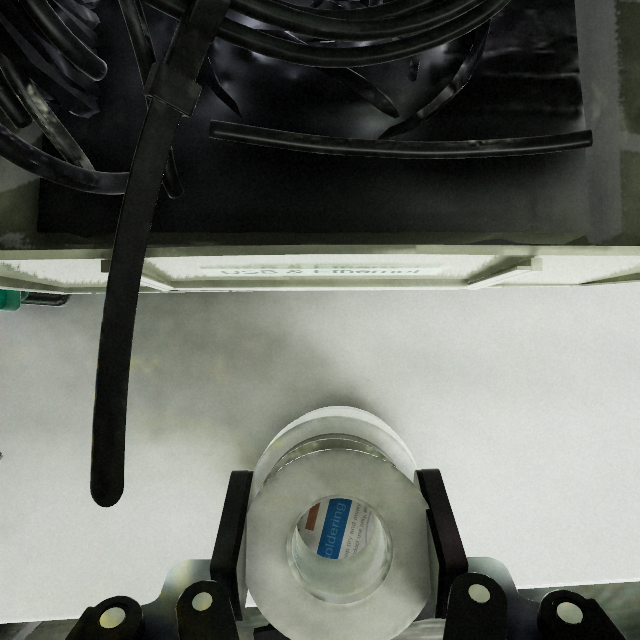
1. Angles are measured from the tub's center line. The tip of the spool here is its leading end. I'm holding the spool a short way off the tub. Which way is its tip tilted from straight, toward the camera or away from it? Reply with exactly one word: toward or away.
away
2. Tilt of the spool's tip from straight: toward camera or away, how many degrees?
Away, 8°
